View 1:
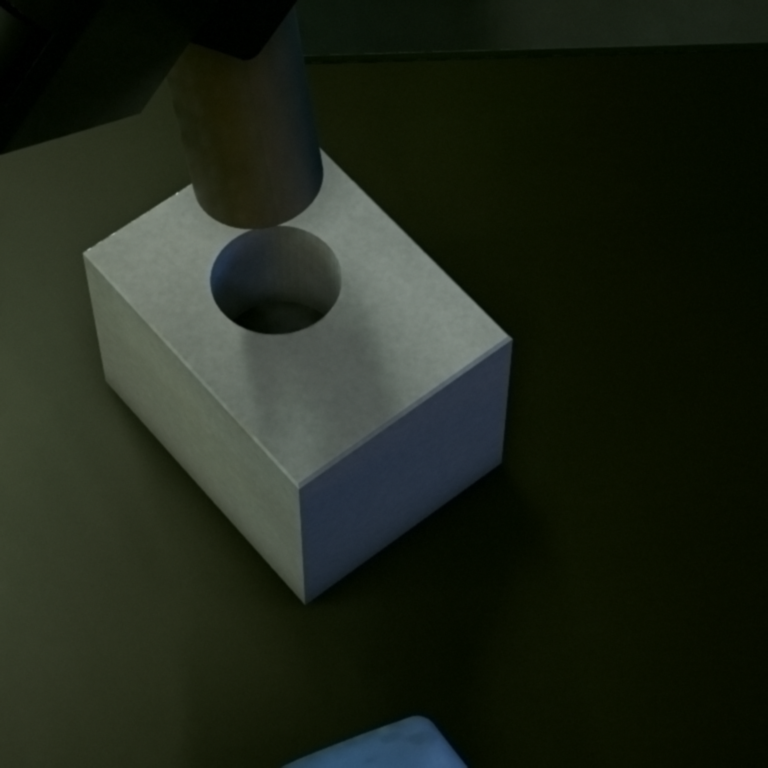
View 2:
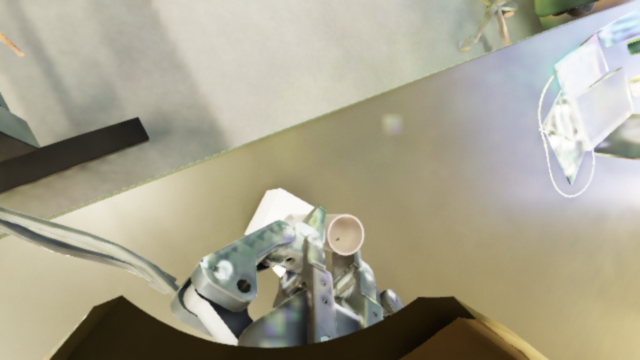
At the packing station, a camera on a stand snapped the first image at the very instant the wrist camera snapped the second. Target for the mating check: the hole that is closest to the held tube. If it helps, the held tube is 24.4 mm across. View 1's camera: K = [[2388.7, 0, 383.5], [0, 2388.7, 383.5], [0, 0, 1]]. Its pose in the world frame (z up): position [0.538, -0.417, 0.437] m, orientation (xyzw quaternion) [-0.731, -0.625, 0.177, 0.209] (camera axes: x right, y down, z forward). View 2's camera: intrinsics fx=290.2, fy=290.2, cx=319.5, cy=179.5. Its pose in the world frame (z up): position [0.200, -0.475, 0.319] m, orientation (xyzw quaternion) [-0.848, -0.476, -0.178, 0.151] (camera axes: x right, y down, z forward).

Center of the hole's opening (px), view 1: [276, 279]
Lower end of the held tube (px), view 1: [258, 179]
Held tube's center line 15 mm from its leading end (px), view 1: [247, 125]
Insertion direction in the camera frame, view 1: [0.00, 0.53, 0.85]
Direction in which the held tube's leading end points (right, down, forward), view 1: [0.09, 0.58, 0.81]
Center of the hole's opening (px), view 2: [294, 226]
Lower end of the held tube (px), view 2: [303, 227]
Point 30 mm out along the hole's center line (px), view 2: [306, 228]
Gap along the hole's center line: 30.4 mm
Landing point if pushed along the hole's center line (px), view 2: [291, 226]
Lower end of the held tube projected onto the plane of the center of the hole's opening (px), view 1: [264, 271]

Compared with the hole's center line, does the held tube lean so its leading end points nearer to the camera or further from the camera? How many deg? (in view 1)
4° nearer

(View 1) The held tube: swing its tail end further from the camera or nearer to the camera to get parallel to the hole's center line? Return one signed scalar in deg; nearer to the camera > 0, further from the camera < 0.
4

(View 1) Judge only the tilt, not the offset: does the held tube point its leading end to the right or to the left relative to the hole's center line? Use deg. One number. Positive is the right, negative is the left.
5

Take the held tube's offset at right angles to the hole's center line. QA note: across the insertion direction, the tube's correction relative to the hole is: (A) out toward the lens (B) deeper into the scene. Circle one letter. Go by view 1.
A

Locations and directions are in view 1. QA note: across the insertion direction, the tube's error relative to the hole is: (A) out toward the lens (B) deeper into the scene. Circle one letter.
B

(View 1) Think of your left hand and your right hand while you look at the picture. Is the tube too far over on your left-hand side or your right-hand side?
It's too far over on the left-hand side.

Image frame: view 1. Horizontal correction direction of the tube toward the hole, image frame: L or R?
R

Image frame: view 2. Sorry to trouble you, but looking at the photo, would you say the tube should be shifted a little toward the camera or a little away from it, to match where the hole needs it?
away

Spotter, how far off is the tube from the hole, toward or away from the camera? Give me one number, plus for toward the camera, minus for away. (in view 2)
+2.9 mm

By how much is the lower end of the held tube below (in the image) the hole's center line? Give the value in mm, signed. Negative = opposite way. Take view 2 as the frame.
-0.2
